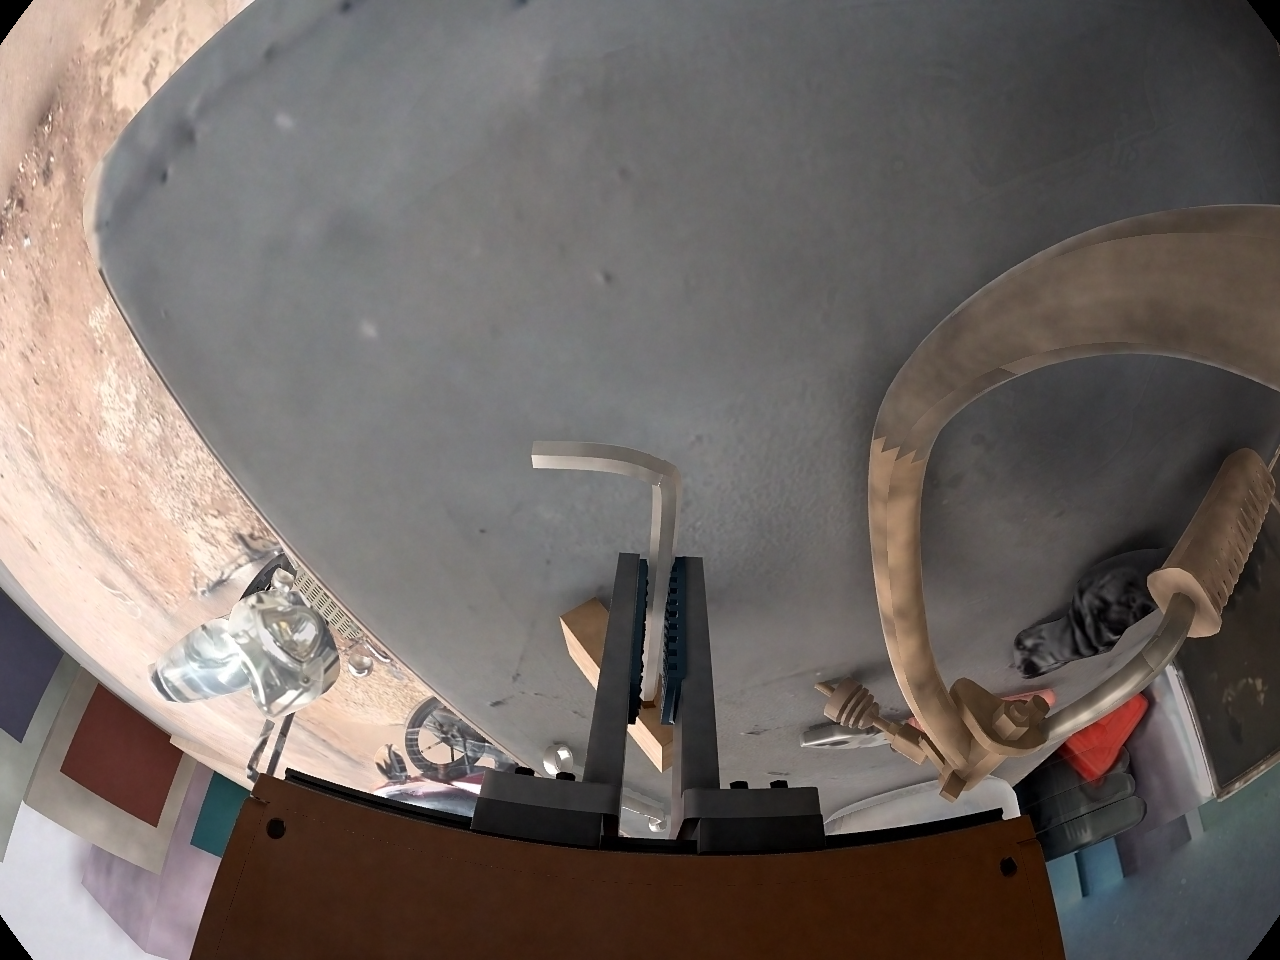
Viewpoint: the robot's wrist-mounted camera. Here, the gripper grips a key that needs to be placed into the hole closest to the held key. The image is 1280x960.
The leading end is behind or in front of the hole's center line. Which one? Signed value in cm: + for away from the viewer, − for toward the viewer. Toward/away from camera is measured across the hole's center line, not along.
-0.03
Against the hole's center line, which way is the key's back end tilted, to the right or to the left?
Right
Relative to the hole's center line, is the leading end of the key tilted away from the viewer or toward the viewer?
Toward
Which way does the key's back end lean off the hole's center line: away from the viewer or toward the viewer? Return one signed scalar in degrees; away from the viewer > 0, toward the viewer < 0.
3
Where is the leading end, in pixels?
(647, 693)
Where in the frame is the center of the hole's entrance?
(648, 699)
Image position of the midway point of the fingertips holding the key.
(658, 585)
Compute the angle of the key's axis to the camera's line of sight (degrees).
28
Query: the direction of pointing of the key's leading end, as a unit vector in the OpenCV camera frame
[-0.03, 0.78, 0.63]
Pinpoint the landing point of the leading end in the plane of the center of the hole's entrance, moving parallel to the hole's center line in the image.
(647, 699)
